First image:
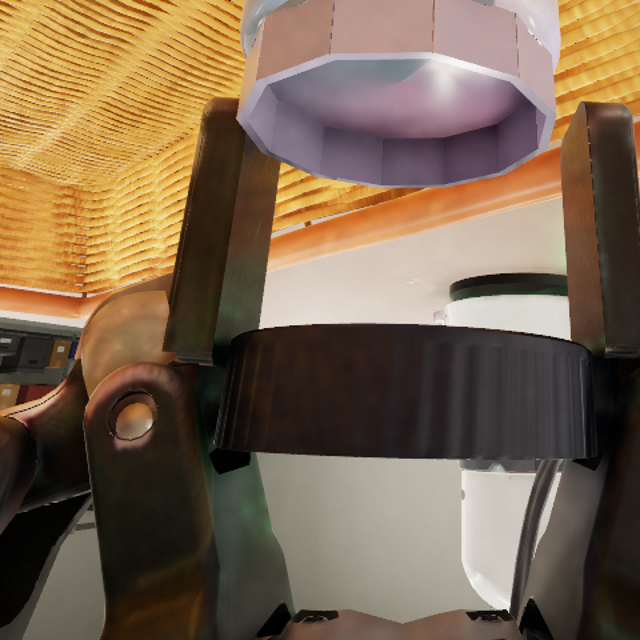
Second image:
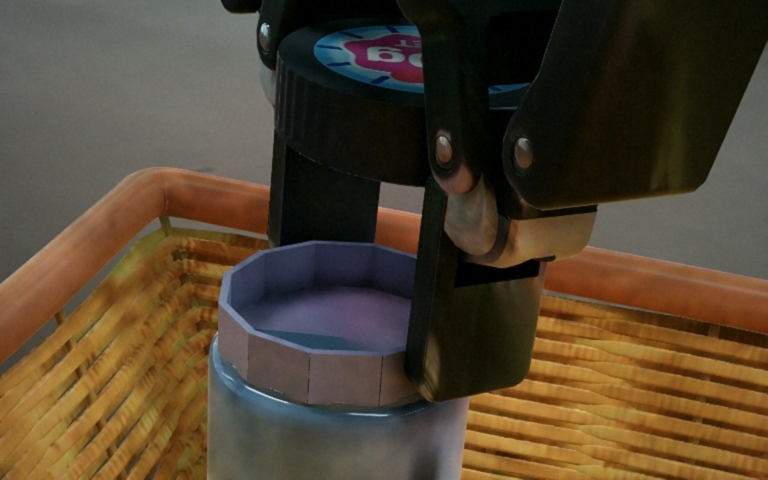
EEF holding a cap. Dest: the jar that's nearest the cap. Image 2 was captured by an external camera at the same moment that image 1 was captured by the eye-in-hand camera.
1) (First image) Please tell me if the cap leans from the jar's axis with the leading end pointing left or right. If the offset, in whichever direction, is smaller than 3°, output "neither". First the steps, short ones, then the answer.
Leading end at (413, 348)
10 mm back along its center line: (410, 422)
If it were straight, that would be at (411, 422)
The difference has a component of 1.6 px left
At about 7.04 px/mm, that's 1.6 / 7.04 = 0.2 mm
Its rear end leans asin(0.2 / 10) = 1° that way, so its leading end points right
Answer: neither

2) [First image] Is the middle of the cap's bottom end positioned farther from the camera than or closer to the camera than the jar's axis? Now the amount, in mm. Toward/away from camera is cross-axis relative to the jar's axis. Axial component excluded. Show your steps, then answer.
The first image: leading end at (413, 348), jar at (400, 135)
The second image: leading end at (420, 131), jar at (345, 292)
Let g be the gap along the axis, d the offset away from the first image's camera, and s the offset to the right in the first image
s ≈ 3.1 mm
In the first image it looks 31.6 mm out along the axis: 0.91 g + 0.42 d - 0.01 s = 31.6
In the second image it looks 11.4 mm across the axis (right is positive): 0.89 d - 0.45 s = 11.4
Solving: g = 28.1 mm, d = 14.4 mm
Answer: 14.4 mm farther
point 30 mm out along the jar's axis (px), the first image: (391, 350)
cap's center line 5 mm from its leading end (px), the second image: (422, 105)
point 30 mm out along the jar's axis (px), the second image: (355, 134)
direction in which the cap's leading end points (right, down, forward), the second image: [-0.09, 0.90, 0.43]
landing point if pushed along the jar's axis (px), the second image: (407, 274)
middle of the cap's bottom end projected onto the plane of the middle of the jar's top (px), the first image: (418, 172)
